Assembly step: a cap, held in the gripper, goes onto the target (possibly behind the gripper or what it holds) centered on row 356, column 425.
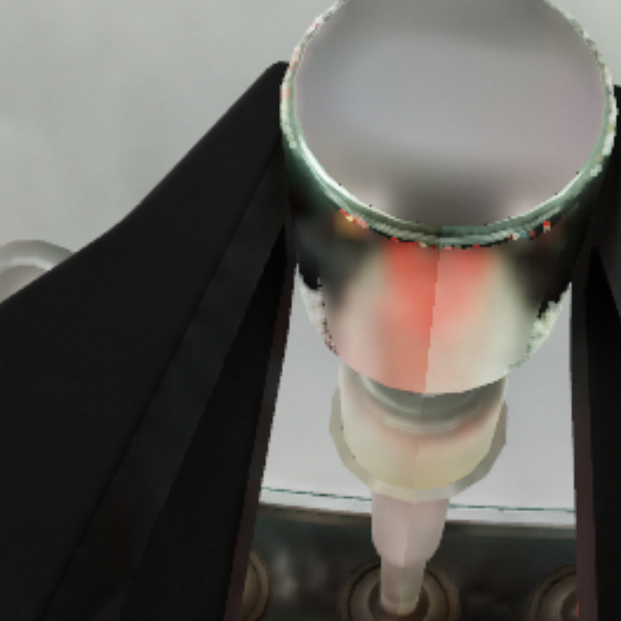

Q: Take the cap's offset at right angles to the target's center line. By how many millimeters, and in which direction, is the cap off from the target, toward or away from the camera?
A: 2 mm toward the camera
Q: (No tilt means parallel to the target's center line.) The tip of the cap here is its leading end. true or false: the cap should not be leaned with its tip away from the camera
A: false
